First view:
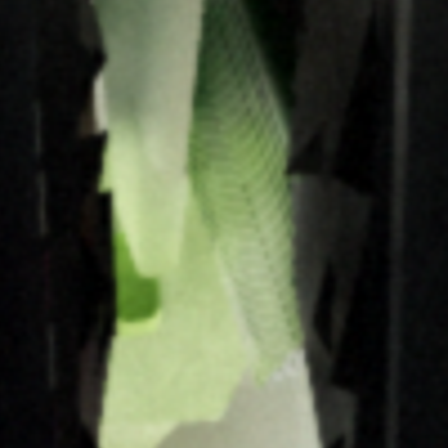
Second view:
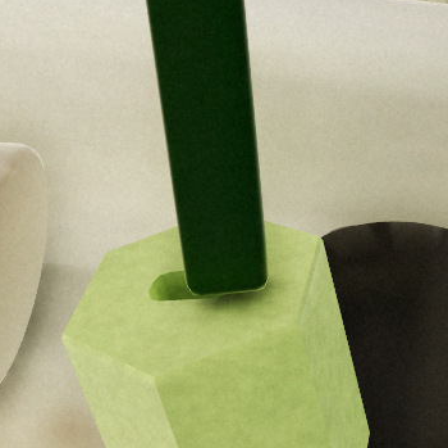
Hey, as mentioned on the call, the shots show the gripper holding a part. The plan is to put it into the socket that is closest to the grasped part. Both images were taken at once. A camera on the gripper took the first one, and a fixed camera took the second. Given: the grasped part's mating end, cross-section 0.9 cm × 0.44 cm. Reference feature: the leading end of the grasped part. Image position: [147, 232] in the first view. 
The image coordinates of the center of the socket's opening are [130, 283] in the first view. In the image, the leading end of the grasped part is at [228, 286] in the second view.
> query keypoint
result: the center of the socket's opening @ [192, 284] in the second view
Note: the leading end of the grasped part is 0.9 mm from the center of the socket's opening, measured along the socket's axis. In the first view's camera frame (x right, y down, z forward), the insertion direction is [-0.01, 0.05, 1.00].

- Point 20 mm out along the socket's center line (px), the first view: [127, 303]
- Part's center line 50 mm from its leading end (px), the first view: [147, 171]
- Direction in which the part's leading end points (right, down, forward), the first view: [-0.02, 0.21, 0.98]
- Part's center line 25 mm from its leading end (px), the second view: [204, 81]
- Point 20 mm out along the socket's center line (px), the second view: [142, 129]
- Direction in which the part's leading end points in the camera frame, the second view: [0.11, 0.83, 0.55]
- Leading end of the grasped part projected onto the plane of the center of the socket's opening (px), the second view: [230, 292]
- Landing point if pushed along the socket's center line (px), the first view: [147, 231]
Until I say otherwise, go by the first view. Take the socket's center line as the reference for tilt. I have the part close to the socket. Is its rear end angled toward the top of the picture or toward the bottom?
Top
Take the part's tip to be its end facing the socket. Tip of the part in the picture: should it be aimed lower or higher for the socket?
higher
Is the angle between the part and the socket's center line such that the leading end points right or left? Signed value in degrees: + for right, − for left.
-0.5
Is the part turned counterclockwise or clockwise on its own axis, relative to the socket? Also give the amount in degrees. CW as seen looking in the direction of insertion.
Counterclockwise, 15.0°
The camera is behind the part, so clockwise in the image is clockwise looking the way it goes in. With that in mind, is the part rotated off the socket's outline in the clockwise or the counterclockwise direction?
It's rotated off in the counterclockwise direction.
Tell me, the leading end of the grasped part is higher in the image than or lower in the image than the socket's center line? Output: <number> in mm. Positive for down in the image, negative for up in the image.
-5.0
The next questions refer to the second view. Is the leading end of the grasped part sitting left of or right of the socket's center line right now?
Right
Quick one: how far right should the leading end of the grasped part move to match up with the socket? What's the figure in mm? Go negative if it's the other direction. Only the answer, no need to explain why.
-3.7
